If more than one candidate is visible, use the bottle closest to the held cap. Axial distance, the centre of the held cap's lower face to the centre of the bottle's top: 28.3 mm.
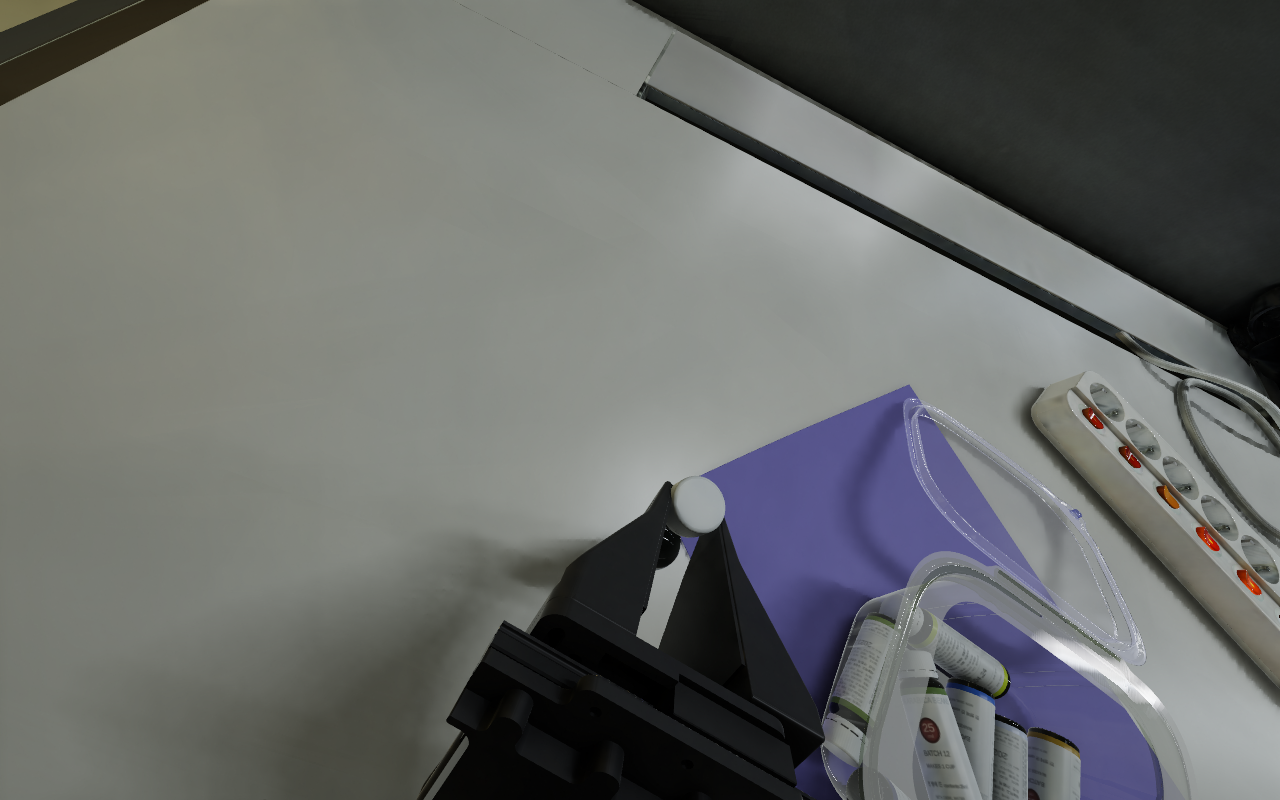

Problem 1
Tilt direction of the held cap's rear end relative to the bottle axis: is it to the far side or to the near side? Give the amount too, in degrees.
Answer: 0°
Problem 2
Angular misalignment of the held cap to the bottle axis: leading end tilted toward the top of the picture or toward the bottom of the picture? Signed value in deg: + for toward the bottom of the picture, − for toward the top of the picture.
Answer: 0
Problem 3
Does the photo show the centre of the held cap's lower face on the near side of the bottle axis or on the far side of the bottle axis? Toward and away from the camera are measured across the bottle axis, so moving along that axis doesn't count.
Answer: Far side
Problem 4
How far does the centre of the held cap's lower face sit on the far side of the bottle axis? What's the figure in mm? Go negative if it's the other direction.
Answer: 2.3
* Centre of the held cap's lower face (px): (686, 510)
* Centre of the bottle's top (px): (663, 538)
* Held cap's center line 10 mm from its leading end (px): (696, 505)
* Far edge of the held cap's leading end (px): (707, 500)
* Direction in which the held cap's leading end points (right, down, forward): [-0.29, 0.41, 0.87]
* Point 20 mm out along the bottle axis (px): (680, 531)
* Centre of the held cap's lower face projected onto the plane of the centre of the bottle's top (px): (661, 522)
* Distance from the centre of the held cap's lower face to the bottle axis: 7.1 mm
